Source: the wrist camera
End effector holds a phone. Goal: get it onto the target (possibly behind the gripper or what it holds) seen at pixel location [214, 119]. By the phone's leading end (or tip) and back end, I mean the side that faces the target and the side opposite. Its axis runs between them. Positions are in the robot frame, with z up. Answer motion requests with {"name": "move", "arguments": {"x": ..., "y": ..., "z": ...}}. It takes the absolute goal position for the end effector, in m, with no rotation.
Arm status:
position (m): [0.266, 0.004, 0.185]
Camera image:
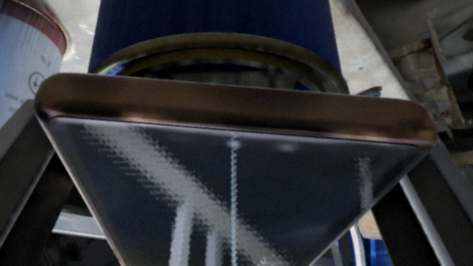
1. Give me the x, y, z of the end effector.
[0.266, 0.004, 0.185]
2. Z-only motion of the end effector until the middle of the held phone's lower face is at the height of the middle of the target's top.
{"name": "move", "arguments": {"x": 0.266, "y": 0.004, "z": 0.142}}
